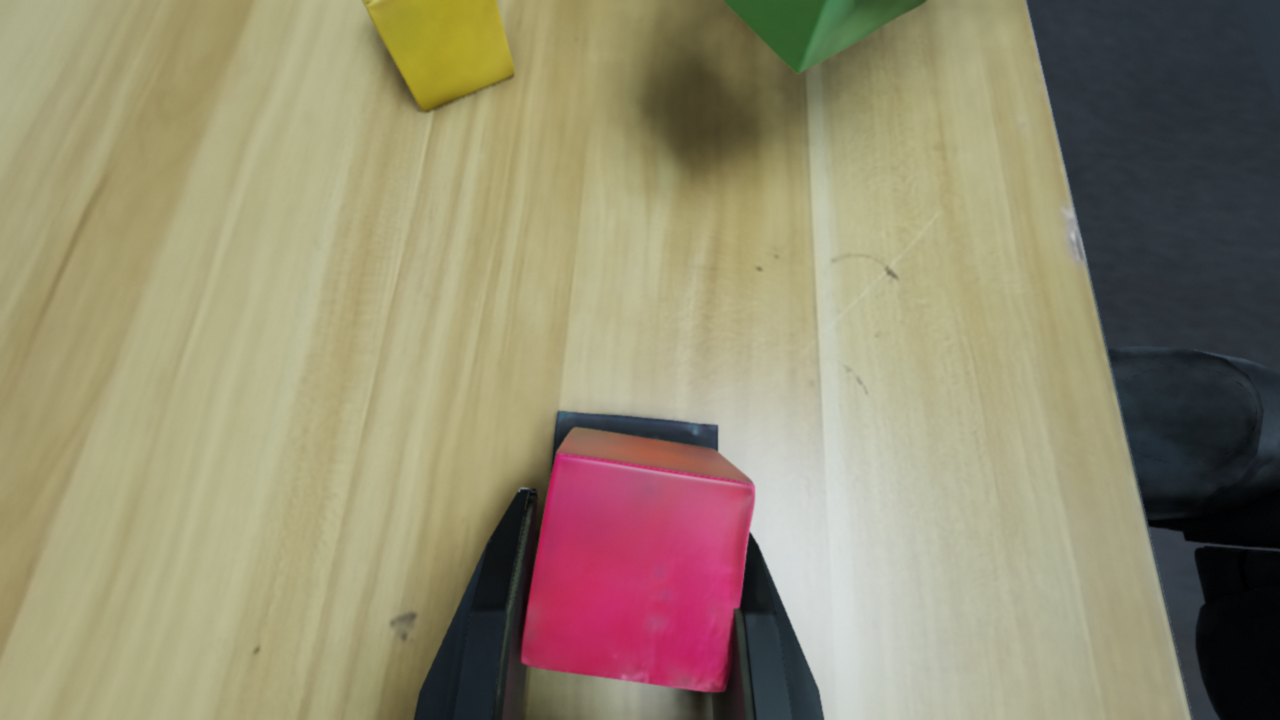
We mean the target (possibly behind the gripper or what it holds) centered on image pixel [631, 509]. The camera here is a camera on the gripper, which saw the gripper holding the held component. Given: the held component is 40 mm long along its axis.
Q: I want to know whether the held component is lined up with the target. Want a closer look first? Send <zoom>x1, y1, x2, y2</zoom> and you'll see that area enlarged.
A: <zoom>430, 310, 840, 720</zoom>
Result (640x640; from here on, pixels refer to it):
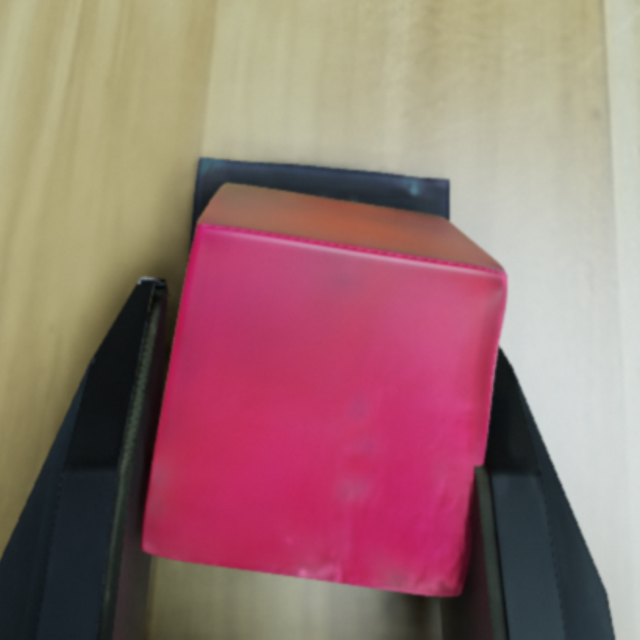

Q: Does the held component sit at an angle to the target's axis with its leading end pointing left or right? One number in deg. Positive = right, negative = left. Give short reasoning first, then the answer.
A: Leading end at (317, 312)
30 mm back along its center line: (328, 377)
If it were straight, that would be at (318, 319)
The difference has a component of 9.6 px right
At about 7.61 px/mm, that's 9.6 / 7.61 = 1.3 mm
Its rear end leans asin(1.3 / 30) = 2° that way, so its leading end points left
Final answer: -2

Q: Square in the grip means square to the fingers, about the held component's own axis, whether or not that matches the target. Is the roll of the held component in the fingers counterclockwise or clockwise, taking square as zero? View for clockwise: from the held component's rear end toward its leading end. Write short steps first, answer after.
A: Across its leading end, its midline runs from (203, 295) to (429, 330)
Square in the fingers, that would run from (202, 307) to (430, 318)
So it's rolled about 6° clockwise
Final answer: Clockwise

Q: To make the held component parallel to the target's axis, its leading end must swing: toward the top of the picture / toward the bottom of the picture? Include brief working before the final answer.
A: Leading end at (317, 312)
30 mm back along its center line: (328, 377)
If it were straight, that would be at (318, 319)
The difference has a component of 59.1 px toward the bottom of the picture
At about 8.1 px/mm, that's 59.1 / 8.1 = 7.3 mm
Its rear end leans asin(7.3 / 30) = 14° that way, so its leading end points toward the top of the picture
Final answer: Down

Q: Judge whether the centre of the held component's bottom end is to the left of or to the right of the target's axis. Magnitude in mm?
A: 0.4 mm right

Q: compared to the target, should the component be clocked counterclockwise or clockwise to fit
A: counterclockwise

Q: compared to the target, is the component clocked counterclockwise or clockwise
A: clockwise

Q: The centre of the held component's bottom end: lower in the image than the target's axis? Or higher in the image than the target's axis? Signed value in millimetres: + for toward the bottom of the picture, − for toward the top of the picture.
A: -0.1
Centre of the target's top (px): (315, 312)
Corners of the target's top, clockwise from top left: (196, 156), (451, 171), (448, 487), (161, 470)
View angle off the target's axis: 1°
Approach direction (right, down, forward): [-0.02, 0.28, 0.96]
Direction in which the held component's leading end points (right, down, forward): [-0.06, 0.04, 1.00]

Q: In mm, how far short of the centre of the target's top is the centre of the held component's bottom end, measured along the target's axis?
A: Unclear when looking along the axis: about 0 to 15 mm. A look from the side would settle it.
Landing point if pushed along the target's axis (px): (317, 311)
